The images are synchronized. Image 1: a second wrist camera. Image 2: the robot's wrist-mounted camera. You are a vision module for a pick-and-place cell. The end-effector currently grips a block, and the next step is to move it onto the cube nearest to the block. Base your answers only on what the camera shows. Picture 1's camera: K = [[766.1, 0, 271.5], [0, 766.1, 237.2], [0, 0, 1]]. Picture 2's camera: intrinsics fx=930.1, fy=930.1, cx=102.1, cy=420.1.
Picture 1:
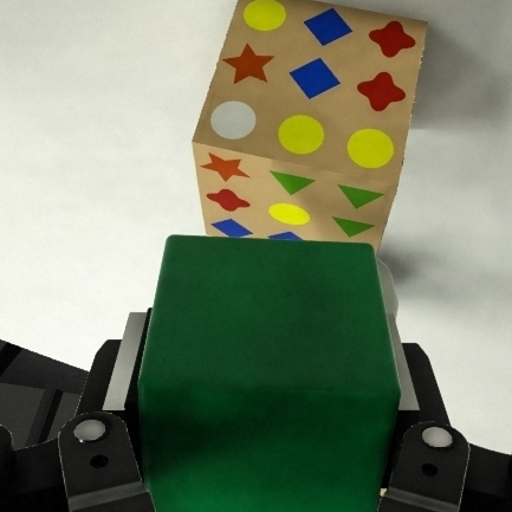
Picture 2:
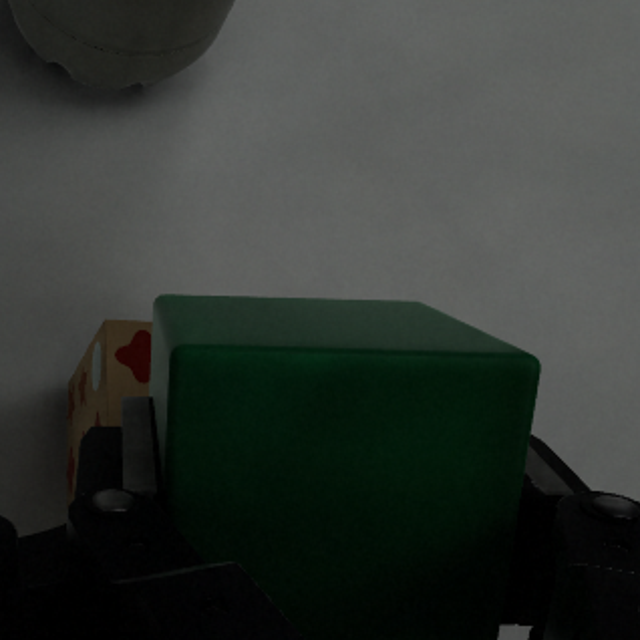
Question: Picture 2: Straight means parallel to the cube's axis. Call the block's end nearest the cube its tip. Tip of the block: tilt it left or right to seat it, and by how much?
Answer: Left by 10°
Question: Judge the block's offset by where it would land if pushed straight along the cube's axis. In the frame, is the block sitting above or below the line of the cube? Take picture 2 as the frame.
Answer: Below
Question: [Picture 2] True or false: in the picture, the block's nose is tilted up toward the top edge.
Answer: True
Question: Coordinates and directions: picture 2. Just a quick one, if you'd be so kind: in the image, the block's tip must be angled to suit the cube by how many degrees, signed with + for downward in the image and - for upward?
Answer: +30°
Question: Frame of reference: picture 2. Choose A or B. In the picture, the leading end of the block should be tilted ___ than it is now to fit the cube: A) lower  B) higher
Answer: A
